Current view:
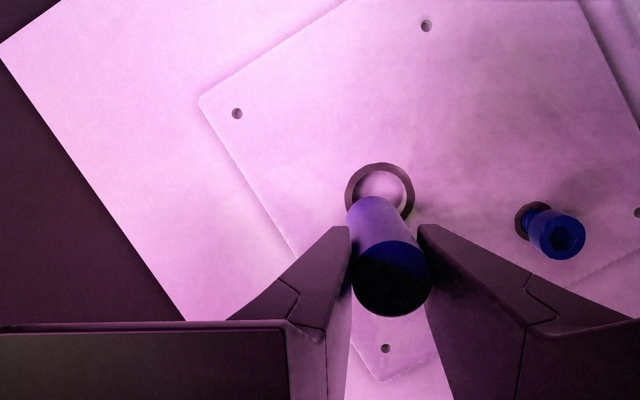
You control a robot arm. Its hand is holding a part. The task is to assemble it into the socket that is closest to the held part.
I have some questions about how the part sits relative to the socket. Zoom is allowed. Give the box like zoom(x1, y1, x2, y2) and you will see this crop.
zoom(280, 130, 450, 300)
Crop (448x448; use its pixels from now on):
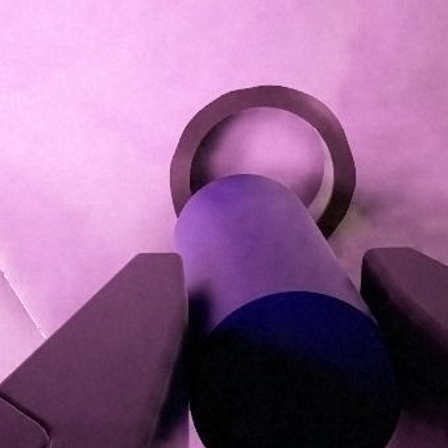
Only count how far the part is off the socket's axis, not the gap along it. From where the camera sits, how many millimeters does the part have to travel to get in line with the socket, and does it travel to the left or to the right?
2.6 mm, to the right
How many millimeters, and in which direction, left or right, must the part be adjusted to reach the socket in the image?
2.6 mm, right
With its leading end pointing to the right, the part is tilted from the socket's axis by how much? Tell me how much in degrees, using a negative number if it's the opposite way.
0
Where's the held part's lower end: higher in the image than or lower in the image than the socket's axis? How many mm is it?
6.0 mm lower
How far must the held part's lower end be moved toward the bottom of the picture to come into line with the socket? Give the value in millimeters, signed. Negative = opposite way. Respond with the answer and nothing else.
-6.0
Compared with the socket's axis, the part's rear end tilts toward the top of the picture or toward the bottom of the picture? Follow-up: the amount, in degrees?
1 deg up
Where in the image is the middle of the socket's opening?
(261, 178)
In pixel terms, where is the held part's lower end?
(243, 242)
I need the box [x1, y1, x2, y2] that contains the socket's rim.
[190, 107, 333, 248]
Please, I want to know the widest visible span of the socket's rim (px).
146
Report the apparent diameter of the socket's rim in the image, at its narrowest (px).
139
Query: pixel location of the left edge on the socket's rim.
(189, 178)
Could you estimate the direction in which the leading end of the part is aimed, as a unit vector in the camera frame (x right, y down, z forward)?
[0.02, -0.19, 0.98]
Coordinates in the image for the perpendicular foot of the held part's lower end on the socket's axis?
(268, 191)
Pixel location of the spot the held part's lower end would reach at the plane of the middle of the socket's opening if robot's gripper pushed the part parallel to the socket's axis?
(238, 227)
